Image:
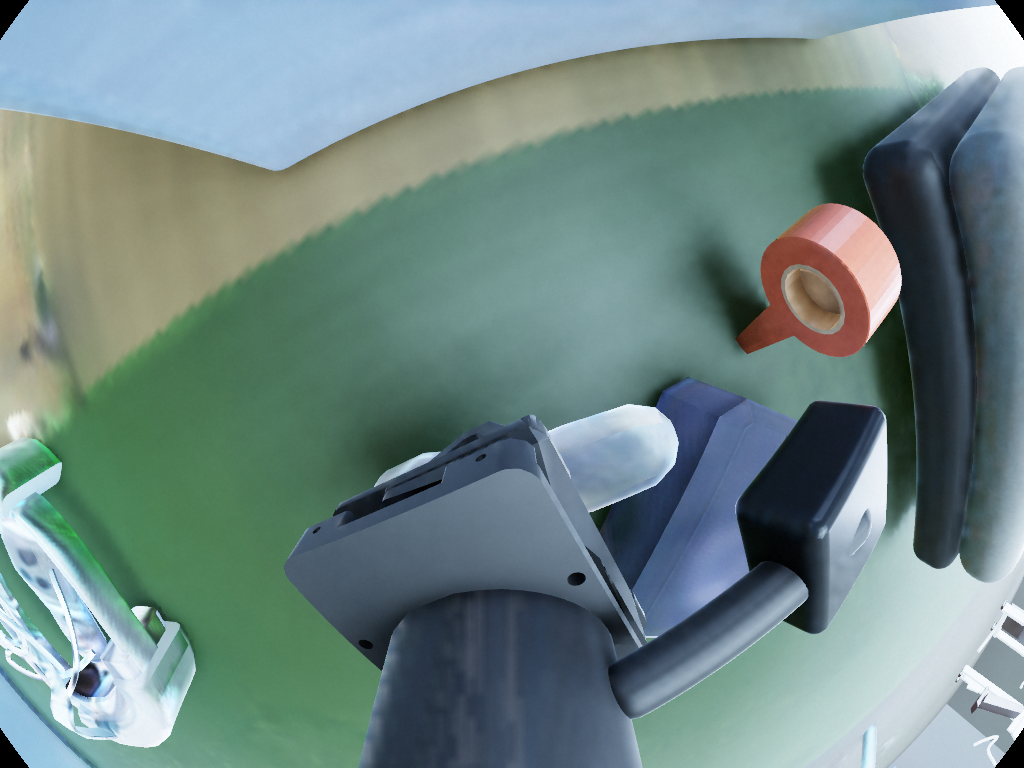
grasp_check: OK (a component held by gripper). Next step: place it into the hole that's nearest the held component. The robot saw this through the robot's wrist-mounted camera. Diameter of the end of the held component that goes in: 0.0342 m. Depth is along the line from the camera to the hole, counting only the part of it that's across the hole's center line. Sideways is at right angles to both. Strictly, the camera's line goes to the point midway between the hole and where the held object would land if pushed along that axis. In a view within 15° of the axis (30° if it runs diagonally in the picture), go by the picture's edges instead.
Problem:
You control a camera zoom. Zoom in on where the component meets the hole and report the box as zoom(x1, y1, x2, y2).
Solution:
zoom(530, 130, 950, 550)
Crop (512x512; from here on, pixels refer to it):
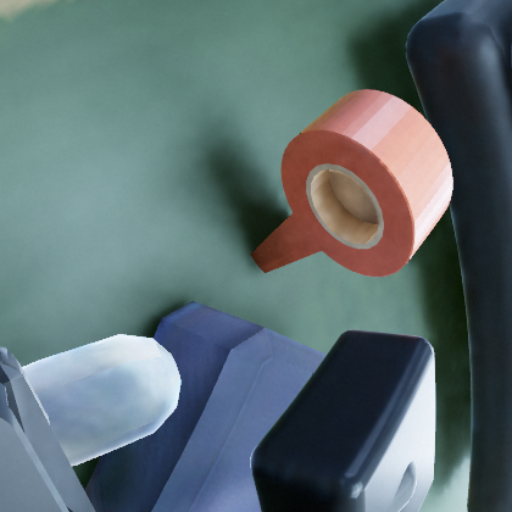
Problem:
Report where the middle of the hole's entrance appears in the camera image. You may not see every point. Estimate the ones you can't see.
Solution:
(343, 207)
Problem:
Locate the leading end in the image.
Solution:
(175, 368)
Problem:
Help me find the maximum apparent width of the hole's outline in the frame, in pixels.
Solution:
86 px
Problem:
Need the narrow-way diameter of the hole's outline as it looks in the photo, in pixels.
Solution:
52 px
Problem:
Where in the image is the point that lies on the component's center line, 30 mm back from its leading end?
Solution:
(90, 400)
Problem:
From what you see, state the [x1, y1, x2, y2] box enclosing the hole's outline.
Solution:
[310, 169, 378, 244]
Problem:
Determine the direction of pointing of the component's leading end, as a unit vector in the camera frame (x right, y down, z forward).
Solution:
[0.91, -0.35, -0.20]
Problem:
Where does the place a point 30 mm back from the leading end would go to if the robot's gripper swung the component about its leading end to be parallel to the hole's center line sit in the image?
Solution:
(104, 426)
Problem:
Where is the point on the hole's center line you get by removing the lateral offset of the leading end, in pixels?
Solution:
(171, 369)
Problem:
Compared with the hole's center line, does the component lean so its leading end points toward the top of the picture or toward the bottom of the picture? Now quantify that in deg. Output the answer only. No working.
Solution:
down, 19°
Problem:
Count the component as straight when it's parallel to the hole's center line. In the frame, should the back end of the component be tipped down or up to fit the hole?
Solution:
down
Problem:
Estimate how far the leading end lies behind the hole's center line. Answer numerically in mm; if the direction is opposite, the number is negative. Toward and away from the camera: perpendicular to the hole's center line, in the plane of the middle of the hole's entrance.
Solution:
-5
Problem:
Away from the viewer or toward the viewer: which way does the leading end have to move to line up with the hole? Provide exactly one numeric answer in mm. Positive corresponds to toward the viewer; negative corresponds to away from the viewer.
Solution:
-5
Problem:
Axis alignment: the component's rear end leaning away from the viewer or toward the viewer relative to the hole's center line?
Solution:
away
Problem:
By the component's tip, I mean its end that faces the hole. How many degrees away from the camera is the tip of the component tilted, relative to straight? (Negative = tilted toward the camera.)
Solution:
-8°
